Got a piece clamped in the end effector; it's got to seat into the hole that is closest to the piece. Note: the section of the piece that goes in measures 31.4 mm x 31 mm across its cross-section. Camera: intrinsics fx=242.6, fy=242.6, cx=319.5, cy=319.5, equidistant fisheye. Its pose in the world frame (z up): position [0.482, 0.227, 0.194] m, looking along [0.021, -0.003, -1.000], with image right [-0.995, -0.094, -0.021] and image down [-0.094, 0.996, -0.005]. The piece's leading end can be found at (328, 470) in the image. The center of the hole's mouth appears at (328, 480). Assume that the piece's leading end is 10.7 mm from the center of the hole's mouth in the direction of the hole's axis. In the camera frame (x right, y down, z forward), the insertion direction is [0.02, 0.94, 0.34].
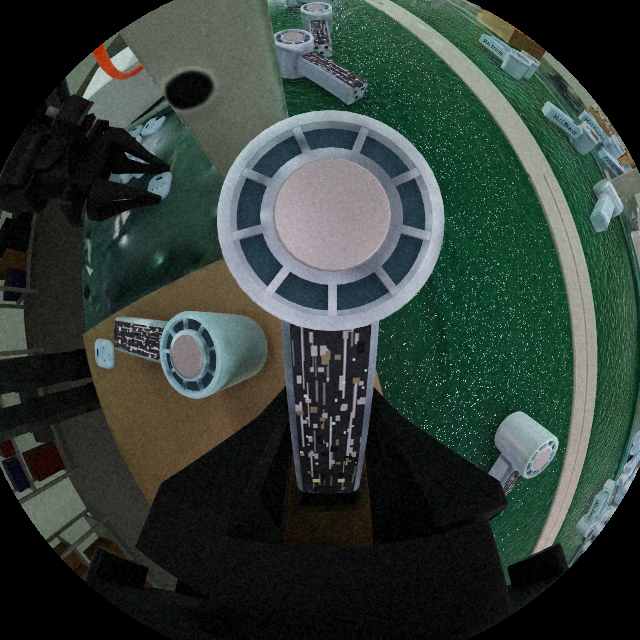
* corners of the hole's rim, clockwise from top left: (300, 458), (356, 457), (362, 504), (296, 505)
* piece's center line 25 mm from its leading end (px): (328, 439)
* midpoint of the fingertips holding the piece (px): (329, 393)
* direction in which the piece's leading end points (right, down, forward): [0.01, 0.96, 0.29]
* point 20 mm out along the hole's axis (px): (328, 460)
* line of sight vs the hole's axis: 32 deg
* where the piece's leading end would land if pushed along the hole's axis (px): (328, 480)
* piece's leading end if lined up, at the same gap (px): (328, 470)
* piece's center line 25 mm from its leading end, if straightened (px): (328, 441)

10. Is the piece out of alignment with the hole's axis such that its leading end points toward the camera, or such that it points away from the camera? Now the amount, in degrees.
toward, 3 deg

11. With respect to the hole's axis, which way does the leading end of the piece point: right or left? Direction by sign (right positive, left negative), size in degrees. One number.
-1

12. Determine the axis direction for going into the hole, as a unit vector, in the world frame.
[-0.10, 0.93, -0.35]

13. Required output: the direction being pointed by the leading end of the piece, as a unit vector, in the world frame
[-0.09, 0.95, -0.30]

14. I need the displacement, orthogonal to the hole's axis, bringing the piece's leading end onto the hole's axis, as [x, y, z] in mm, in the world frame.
[-0.2, 0.0, 0.0]

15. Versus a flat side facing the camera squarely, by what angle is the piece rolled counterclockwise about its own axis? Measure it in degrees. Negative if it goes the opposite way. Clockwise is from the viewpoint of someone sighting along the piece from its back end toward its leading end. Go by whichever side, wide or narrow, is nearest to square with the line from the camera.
1
